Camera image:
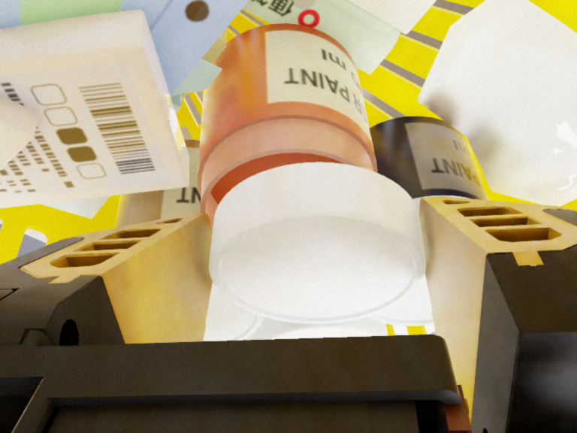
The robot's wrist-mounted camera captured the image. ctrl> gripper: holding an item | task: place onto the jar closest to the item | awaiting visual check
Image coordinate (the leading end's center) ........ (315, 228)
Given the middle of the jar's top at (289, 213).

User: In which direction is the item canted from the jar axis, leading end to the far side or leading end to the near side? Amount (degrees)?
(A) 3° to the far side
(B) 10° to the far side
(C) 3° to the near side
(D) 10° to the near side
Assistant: C
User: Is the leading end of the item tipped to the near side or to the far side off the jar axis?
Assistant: near side
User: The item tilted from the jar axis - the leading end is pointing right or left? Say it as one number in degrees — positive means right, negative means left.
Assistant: +4
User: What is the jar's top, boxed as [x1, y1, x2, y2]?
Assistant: [201, 148, 378, 264]
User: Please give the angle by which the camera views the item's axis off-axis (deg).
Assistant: 55°
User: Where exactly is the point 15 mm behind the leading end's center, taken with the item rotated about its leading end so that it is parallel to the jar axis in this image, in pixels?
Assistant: (320, 275)
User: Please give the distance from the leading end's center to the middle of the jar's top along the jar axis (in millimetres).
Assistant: 5.2 mm
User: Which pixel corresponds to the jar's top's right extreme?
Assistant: (379, 205)
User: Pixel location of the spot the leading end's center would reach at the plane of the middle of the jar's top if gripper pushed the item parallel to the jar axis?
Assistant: (314, 214)
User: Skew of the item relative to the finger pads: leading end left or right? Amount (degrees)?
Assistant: left, 1°
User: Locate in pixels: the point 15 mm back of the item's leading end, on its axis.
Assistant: (316, 277)
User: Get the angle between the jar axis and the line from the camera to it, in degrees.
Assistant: 50°
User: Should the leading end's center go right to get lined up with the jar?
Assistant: no
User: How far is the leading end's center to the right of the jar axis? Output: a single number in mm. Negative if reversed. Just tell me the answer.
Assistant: +6.6
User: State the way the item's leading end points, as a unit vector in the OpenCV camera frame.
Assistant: [0.02, -0.81, 0.59]
